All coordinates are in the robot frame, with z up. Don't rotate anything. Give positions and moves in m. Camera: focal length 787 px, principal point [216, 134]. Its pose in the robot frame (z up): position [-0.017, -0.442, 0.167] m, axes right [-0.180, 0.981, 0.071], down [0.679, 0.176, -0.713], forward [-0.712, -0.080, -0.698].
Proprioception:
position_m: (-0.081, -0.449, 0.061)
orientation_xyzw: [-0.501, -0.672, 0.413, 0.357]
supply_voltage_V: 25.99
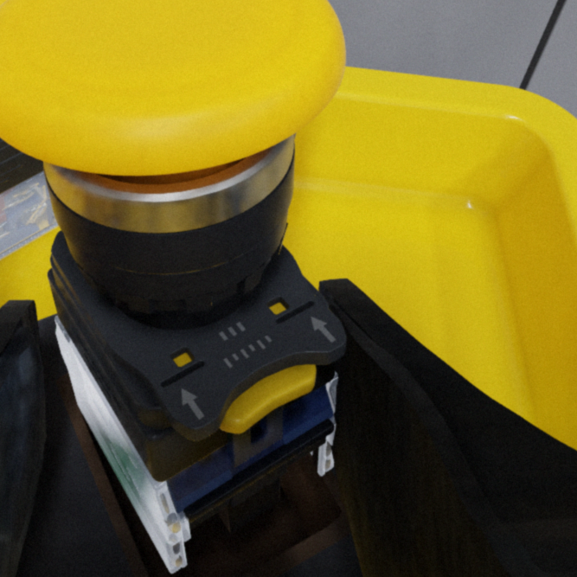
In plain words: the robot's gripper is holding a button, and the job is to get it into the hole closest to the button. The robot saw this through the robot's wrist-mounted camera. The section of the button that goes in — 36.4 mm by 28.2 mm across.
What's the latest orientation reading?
[-0.501, -0.672, 0.413, 0.357]
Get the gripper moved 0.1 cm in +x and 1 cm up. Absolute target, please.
(-0.080, -0.449, 0.071)
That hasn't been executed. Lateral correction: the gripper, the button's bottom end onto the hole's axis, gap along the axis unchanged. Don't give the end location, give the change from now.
(0.000, 0.000, 0.000)
